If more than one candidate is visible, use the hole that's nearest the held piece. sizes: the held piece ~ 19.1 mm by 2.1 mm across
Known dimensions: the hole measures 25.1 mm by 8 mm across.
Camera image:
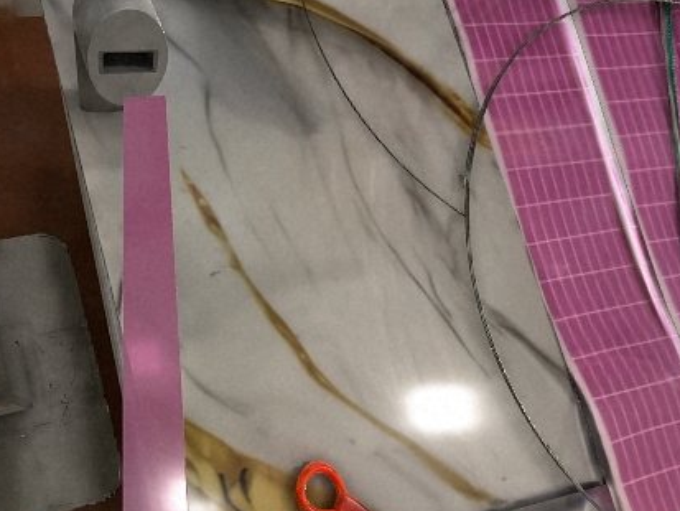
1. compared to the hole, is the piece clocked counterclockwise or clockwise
counterclockwise

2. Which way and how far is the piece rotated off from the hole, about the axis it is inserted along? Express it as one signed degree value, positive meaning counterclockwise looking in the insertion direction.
+8°

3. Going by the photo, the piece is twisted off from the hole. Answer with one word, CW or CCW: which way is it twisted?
CCW

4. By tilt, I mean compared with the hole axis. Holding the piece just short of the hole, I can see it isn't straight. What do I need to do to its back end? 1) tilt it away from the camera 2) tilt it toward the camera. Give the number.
1

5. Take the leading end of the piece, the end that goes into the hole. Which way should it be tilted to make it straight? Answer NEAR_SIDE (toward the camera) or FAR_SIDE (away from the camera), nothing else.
NEAR_SIDE

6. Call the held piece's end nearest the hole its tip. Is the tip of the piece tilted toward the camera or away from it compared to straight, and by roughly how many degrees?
Away from the camera, 5°

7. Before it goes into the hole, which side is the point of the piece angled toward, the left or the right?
It's angled toward the right.

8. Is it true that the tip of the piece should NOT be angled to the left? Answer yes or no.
no

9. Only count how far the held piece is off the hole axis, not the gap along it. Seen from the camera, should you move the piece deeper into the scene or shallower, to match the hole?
Deeper
